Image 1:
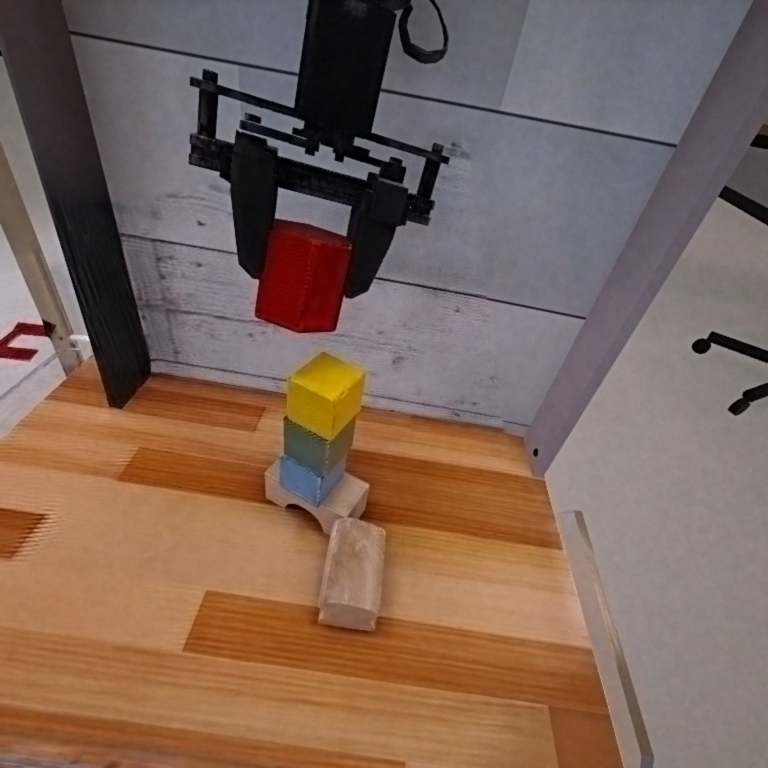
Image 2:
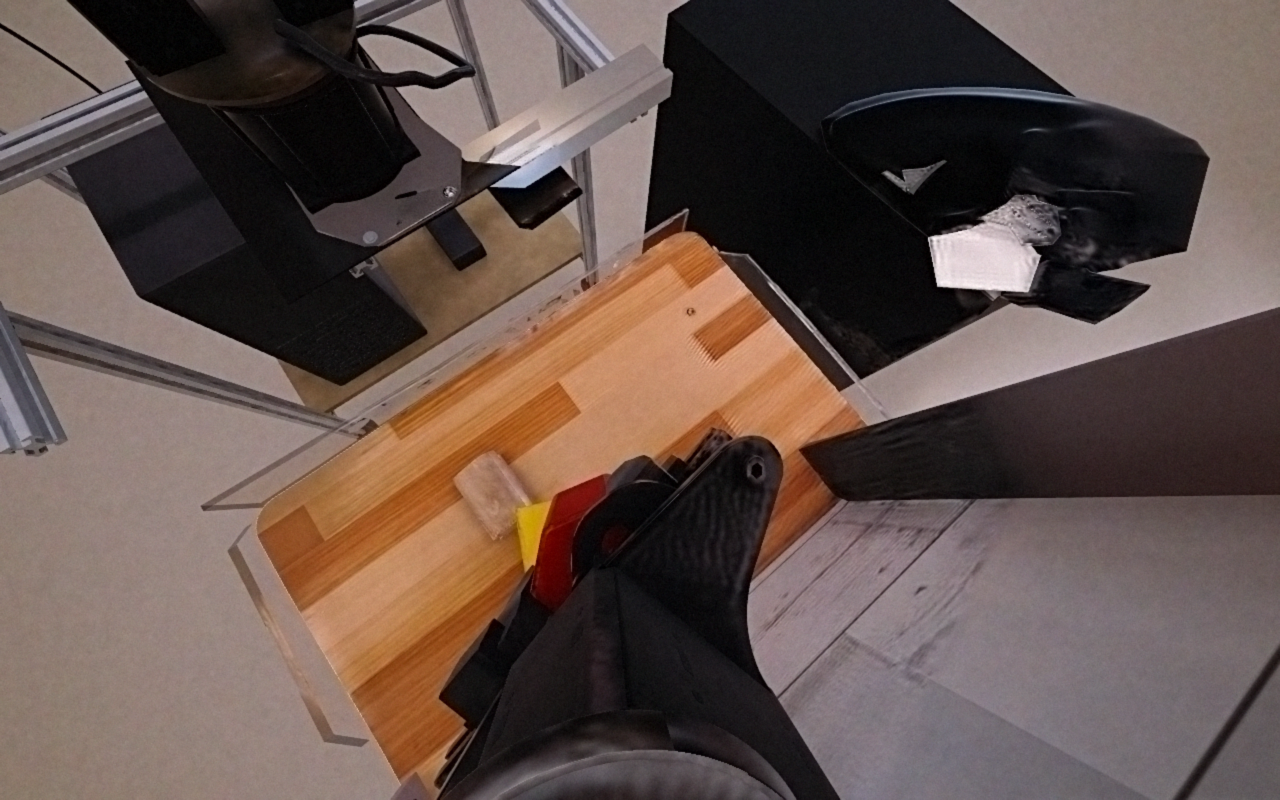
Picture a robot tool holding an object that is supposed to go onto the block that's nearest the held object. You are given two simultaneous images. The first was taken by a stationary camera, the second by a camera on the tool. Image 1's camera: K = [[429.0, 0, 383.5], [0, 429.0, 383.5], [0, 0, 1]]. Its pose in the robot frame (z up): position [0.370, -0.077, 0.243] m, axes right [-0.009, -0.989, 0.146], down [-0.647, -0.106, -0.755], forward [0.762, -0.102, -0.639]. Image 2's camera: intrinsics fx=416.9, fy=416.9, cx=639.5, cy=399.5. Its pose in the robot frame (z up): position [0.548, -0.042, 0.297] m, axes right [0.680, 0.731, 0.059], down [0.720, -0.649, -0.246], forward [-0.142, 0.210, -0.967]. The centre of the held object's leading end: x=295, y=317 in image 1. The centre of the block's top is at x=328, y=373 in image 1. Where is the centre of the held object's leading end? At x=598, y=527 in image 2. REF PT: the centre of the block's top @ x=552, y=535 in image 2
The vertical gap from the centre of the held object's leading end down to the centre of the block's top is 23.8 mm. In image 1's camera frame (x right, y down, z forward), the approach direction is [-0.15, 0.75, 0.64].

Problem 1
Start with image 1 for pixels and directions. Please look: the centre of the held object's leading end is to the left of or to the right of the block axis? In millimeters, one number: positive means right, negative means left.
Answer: -17.2

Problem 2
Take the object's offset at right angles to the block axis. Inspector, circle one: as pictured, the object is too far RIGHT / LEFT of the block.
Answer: Left

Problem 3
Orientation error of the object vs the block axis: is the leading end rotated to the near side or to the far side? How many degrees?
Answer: near side, 13.1°

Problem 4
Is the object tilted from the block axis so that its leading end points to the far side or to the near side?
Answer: near side

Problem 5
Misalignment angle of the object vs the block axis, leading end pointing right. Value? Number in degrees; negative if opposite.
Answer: -8.2

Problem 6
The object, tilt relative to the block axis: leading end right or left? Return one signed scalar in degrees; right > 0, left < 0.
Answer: -8.2

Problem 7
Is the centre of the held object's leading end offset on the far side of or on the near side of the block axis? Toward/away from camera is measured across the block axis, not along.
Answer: far side
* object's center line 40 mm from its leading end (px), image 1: x=311, y=233
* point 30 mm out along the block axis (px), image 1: x=332, y=323
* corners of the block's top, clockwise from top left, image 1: x=287, y=377, x=322, y=349, x=366, y=370, x=334, y=401
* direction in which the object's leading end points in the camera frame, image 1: [-0.26, 0.87, 0.42]
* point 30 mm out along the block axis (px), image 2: x=540, y=541
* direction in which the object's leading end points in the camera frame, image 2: [-0.13, -0.01, 0.99]
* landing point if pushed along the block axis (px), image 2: x=600, y=524
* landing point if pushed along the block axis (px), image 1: x=294, y=356

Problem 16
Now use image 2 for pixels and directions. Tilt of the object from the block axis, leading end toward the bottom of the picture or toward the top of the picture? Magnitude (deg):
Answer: up, 14.8°

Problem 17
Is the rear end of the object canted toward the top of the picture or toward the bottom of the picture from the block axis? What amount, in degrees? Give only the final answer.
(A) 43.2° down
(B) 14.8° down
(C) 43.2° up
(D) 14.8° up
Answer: B

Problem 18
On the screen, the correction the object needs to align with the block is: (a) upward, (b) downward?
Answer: (b) downward

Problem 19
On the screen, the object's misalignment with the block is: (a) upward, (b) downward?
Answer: (a) upward
